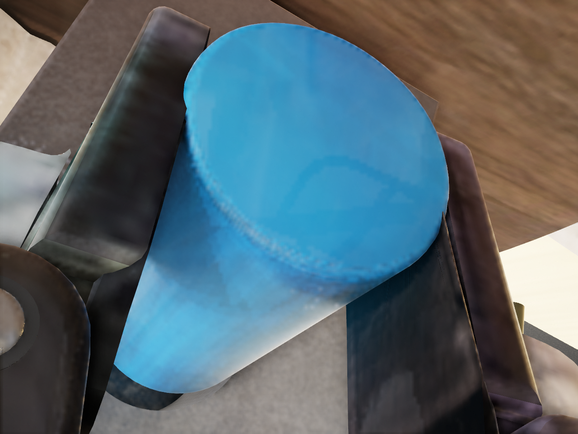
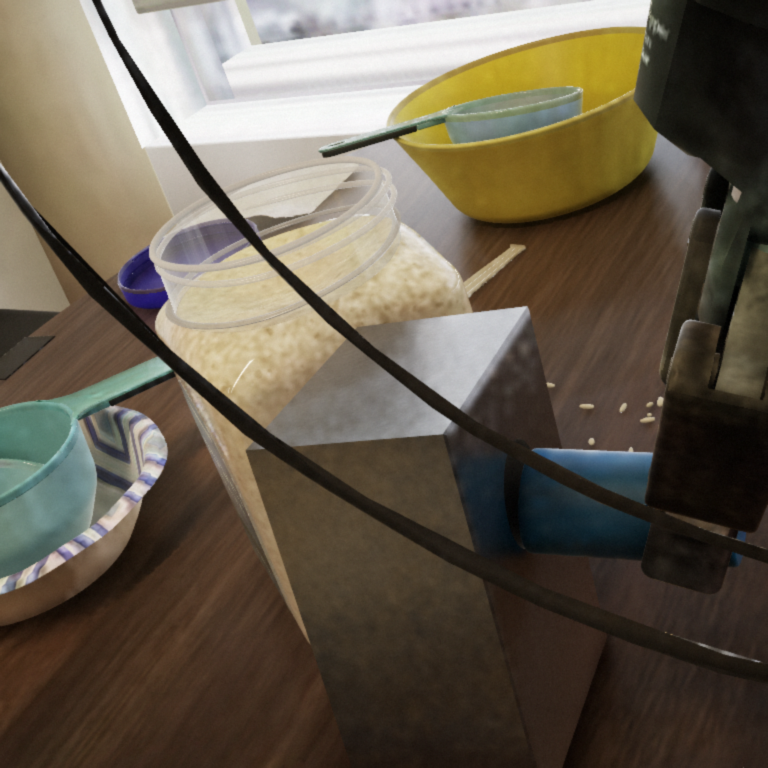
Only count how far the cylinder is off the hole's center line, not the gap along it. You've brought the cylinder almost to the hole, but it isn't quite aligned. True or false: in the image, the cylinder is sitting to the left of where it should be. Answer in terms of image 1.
False

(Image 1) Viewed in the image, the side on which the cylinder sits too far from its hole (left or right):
Right

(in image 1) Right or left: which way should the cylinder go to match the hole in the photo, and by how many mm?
Left, 1.5 mm

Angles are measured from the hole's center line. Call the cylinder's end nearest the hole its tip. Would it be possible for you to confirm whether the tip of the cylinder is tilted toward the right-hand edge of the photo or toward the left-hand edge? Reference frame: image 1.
It is tilted toward the left-hand edge.

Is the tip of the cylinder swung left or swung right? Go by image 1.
It's swung left.

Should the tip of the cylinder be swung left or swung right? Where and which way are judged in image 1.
It should be swung right.

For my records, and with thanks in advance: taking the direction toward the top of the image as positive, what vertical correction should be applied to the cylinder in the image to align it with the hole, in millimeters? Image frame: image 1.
-1.6 mm

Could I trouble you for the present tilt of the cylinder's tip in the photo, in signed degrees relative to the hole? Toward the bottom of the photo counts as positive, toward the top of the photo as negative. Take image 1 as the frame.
+7°
